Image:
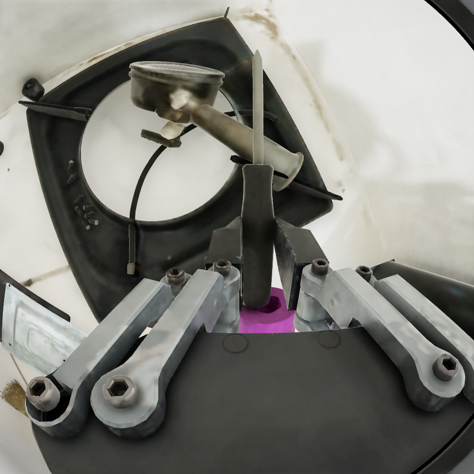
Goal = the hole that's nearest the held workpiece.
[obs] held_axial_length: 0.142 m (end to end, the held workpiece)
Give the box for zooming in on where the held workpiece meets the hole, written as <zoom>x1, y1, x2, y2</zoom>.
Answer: <zoom>190, 180, 350, 340</zoom>
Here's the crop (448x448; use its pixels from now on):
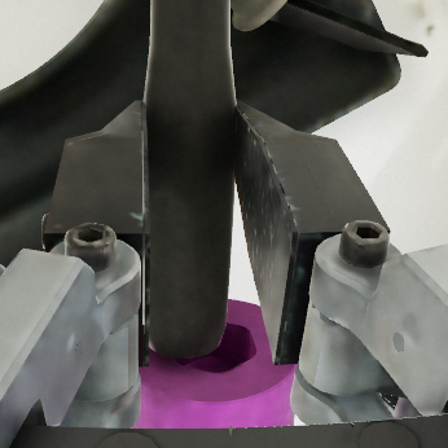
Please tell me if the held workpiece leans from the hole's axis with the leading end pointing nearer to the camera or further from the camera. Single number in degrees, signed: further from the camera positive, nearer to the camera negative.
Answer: -3.5
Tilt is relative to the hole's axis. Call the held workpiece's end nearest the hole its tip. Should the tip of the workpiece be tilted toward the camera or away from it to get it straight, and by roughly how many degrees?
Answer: Away from the camera, 3.5°
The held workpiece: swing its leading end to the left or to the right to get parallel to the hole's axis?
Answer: Right
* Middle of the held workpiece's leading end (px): (182, 342)
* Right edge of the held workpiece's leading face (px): (220, 343)
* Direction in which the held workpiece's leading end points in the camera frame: [0.00, 0.95, 0.31]
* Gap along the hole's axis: 1.2 mm
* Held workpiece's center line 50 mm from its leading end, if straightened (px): (174, 122)
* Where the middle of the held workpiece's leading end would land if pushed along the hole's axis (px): (182, 347)
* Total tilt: 4.7°
